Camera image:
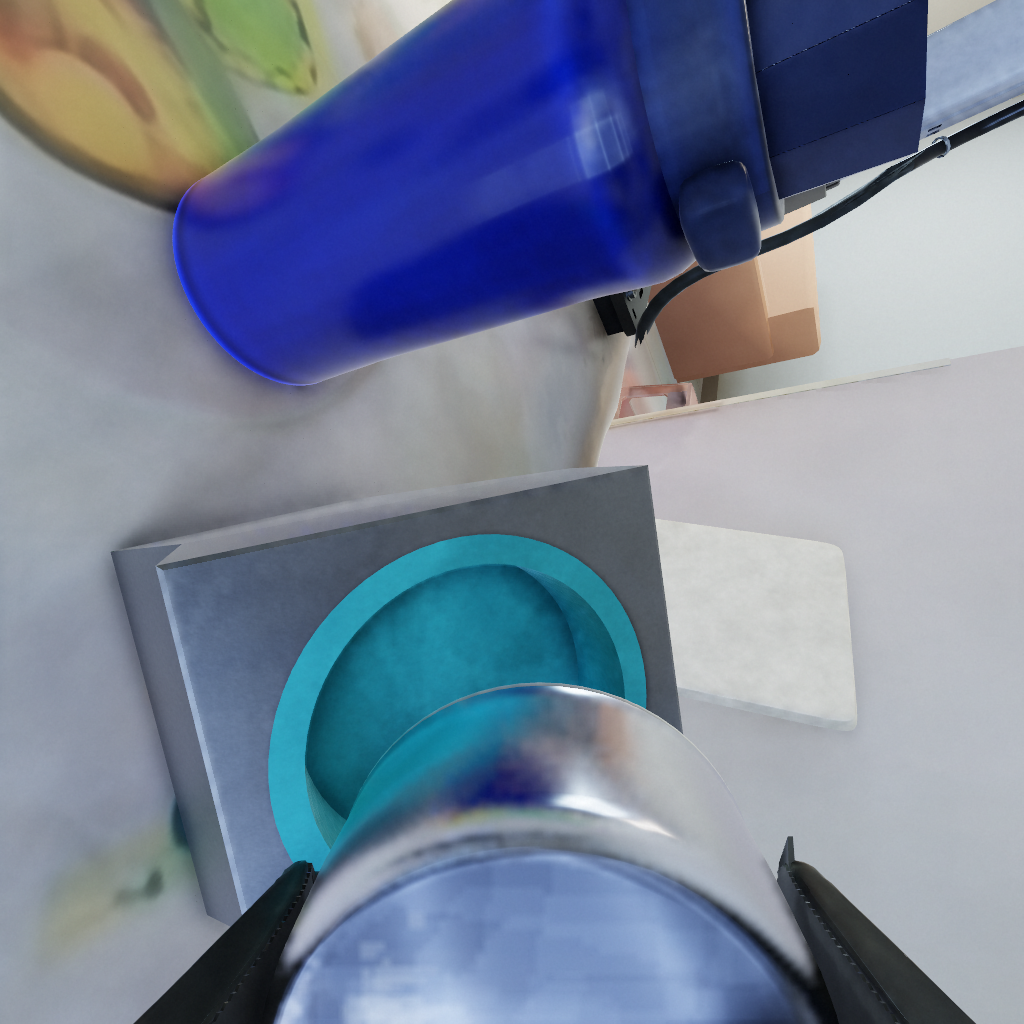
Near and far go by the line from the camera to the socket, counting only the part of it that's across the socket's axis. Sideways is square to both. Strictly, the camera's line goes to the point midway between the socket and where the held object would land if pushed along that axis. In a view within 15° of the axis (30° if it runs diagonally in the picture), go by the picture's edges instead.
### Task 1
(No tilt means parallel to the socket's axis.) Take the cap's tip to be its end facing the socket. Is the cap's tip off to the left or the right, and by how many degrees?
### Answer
The right, 23°
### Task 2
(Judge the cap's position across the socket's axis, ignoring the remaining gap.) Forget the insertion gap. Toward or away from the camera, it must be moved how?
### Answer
Toward the camera
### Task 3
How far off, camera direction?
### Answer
11.7 mm too far from the camera.
